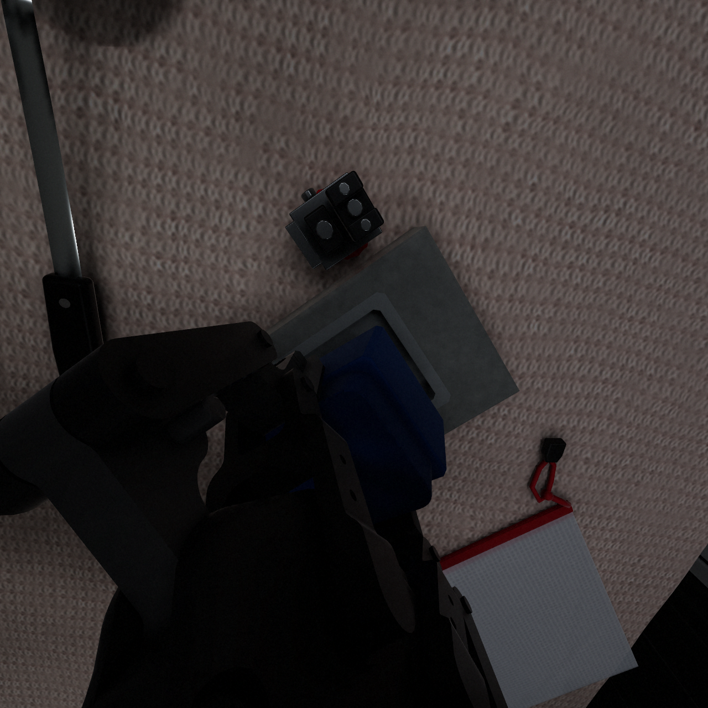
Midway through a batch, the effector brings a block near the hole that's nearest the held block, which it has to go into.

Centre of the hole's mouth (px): (359, 385)
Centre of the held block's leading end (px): (361, 400)
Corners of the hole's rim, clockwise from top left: (278, 373), (377, 306), (437, 396), (343, 453)
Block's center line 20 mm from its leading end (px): (353, 423)
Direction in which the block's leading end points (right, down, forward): [0.20, -0.38, 0.91]
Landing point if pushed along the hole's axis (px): (359, 387)
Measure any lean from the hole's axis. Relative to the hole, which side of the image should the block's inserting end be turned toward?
Left
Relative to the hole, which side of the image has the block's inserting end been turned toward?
Right
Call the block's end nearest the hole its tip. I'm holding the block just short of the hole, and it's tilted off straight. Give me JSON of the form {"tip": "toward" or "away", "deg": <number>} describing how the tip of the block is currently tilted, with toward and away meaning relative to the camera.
{"tip": "toward", "deg": 2}
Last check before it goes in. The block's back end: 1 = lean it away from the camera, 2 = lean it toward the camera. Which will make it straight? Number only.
2
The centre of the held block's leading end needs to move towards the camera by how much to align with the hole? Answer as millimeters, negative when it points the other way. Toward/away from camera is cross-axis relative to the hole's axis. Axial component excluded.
1
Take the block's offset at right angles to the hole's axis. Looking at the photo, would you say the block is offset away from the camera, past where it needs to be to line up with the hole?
Yes
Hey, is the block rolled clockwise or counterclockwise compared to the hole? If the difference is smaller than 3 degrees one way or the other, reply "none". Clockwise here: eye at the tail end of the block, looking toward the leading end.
none
